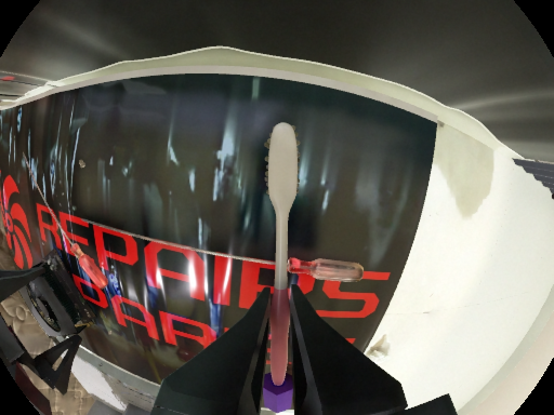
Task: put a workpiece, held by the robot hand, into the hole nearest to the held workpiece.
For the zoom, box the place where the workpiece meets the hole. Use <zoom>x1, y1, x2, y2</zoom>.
<zoom>240, 305, 350, 415</zoom>
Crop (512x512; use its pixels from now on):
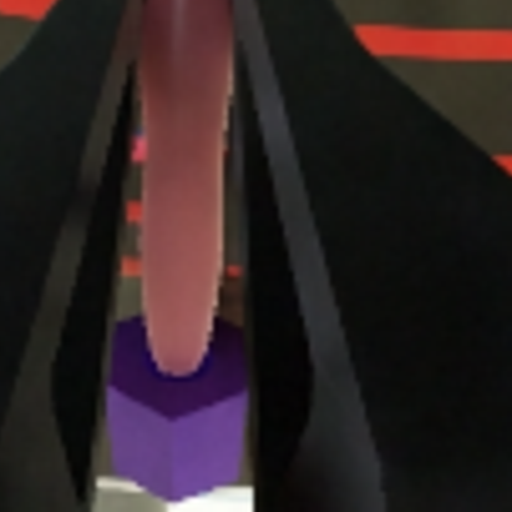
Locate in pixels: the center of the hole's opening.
[178, 357]
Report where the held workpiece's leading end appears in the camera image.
[177, 369]
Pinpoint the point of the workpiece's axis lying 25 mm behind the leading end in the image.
[179, 308]
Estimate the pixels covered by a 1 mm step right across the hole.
5.7
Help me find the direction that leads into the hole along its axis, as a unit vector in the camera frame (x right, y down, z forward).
[0.01, 0.97, 0.23]
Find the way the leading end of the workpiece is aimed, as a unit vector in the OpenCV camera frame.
[-0.01, 0.95, 0.31]
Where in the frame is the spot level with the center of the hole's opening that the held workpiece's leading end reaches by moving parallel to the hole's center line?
[177, 373]
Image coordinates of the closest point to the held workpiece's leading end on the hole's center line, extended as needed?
[178, 354]
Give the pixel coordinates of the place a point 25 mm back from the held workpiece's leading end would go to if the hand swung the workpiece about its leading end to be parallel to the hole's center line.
[176, 298]
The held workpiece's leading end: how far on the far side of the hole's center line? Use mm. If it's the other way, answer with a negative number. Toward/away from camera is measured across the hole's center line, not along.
-3.6
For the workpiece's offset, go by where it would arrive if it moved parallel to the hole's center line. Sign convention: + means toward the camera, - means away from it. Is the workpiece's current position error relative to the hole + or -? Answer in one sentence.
The error is +.
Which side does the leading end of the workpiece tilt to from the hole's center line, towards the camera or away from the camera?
Away
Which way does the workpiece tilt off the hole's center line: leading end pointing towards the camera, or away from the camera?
Away
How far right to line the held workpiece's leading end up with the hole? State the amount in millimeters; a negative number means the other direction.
0.2
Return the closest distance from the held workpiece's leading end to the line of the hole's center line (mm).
3.6
